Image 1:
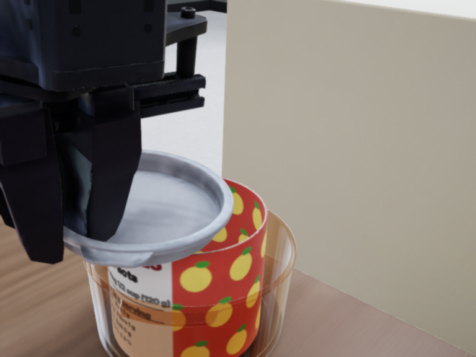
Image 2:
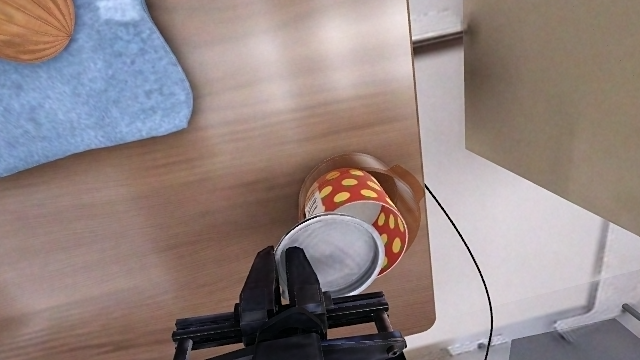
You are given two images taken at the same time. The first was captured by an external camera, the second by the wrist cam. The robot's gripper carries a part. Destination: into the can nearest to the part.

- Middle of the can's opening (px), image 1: [186, 208]
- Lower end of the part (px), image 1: [136, 213]
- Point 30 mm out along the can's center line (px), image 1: [186, 134]
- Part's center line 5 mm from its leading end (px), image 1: [136, 201]
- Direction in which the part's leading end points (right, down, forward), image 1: [-0.12, 0.87, 0.48]
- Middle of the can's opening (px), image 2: [360, 243]
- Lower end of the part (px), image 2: [327, 252]
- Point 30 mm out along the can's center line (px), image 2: [373, 275]
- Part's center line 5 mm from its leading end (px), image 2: [328, 257]
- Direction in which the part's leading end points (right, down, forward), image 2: [-0.15, -0.46, 0.87]
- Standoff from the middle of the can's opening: 5.2 mm
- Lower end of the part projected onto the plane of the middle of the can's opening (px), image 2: [326, 247]
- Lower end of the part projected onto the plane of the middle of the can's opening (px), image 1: [136, 226]
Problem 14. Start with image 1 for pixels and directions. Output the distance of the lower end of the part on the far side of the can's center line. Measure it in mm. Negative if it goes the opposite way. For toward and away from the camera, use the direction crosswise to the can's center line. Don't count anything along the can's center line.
-11.6
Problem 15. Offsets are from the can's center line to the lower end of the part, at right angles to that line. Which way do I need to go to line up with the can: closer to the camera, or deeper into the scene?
Deeper into the scene.
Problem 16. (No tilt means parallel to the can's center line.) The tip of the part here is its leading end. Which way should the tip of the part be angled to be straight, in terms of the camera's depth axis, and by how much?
Toward the camera, 3°
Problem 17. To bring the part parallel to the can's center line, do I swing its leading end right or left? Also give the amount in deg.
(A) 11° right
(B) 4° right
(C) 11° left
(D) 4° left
B
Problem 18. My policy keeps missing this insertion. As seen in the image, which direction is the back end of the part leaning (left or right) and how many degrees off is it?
Right, 4 degrees
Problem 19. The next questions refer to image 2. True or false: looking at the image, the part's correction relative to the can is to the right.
True
